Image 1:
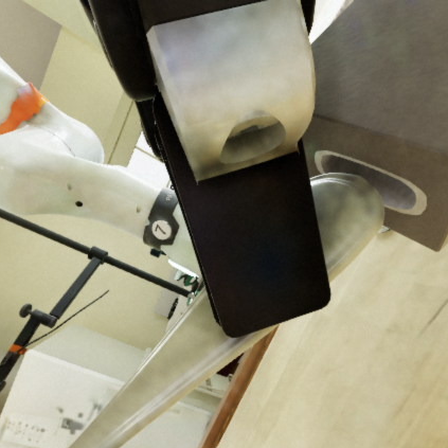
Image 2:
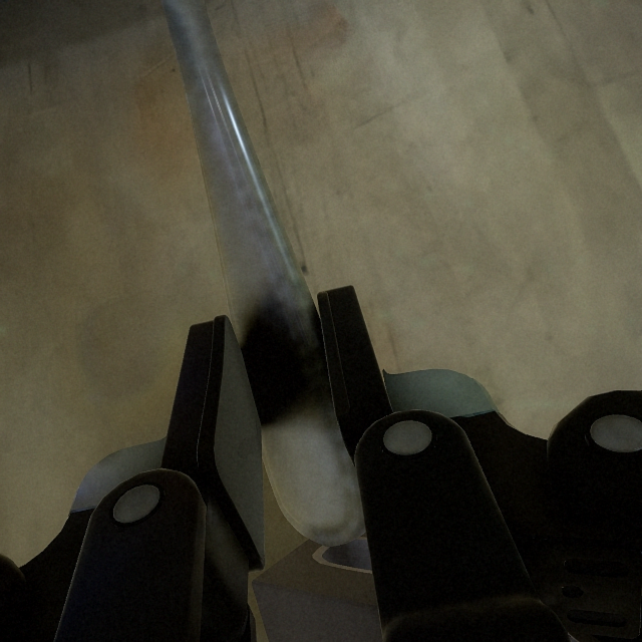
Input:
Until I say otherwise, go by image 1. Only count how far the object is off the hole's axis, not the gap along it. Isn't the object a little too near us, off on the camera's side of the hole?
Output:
Yes
